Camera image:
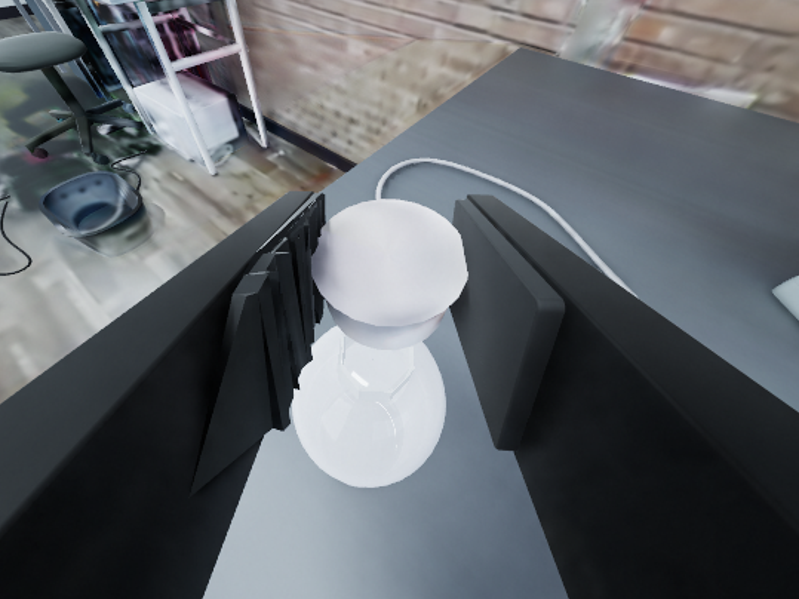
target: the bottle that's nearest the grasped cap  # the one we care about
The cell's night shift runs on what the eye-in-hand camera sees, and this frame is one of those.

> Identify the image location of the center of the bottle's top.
[376, 351]
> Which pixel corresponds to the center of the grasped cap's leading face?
[386, 291]
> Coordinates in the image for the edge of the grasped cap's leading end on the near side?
[376, 349]
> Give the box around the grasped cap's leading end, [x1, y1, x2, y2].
[326, 244, 447, 350]
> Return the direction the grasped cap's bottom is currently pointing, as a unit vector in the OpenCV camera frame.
[0.02, 0.62, 0.79]
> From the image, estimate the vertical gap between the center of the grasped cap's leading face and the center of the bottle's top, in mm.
30 mm
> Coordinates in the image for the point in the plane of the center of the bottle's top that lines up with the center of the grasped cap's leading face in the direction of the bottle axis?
[378, 335]
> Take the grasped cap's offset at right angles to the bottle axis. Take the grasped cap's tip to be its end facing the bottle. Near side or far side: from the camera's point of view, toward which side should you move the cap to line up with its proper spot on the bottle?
Near side
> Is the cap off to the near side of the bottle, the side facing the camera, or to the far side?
far
